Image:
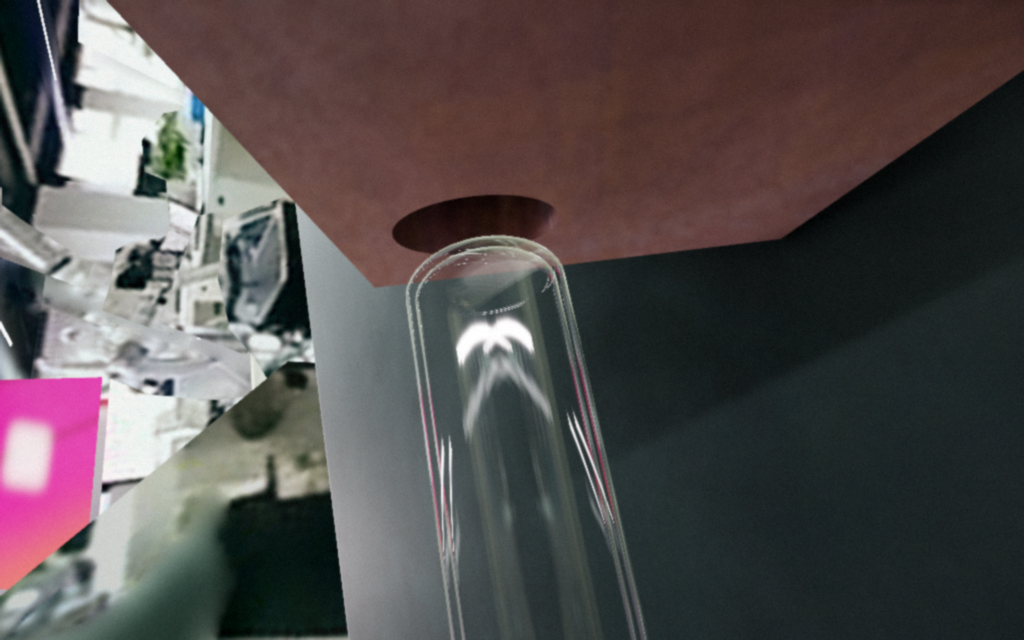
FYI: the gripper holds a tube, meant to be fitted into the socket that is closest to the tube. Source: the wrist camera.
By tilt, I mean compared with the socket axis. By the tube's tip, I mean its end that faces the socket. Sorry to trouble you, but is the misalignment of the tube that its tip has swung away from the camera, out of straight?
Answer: Yes
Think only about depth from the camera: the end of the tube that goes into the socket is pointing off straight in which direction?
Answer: Away from the camera
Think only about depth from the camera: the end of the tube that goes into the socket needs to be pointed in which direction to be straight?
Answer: Toward the camera
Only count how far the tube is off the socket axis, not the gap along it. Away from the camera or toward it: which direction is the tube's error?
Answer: Away from the camera.
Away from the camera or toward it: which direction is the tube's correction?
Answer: Toward the camera.
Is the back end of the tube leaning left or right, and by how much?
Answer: Right, 3°
